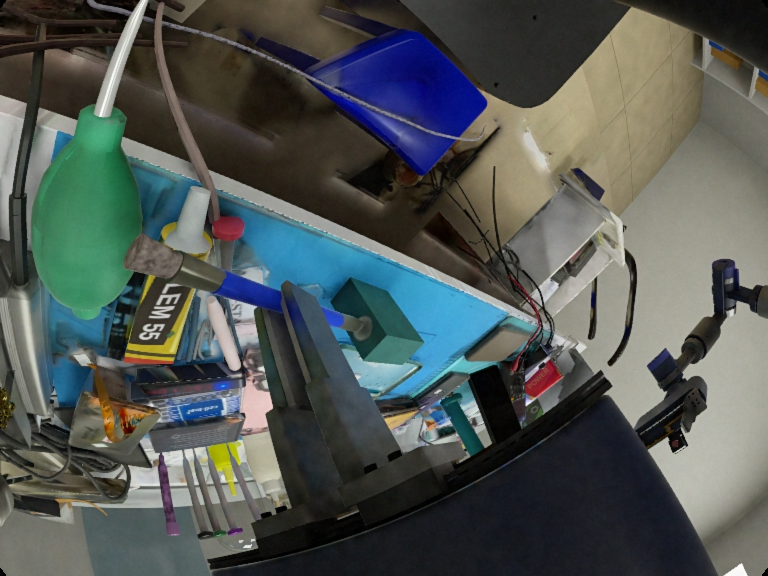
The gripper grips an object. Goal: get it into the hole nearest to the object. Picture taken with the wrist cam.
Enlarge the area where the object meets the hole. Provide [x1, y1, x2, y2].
[280, 270, 380, 370]
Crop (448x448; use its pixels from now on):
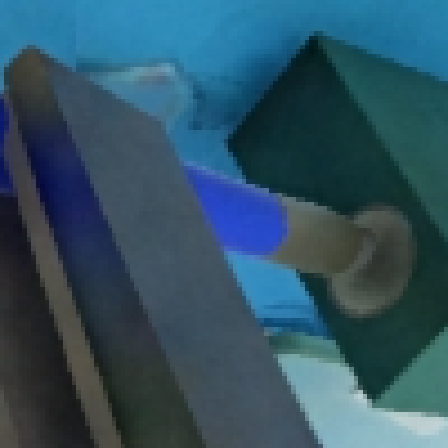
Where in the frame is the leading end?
(351,251)
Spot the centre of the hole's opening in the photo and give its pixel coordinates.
(368,260)
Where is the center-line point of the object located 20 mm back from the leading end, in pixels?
(284,231)
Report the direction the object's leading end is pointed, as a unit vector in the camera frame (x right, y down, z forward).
[0.36, 0.23, 0.90]
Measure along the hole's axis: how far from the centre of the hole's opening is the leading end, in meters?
0.002 m
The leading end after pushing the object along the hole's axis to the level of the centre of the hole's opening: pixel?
(359,253)
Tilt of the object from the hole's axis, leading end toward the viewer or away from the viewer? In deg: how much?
17.7° away
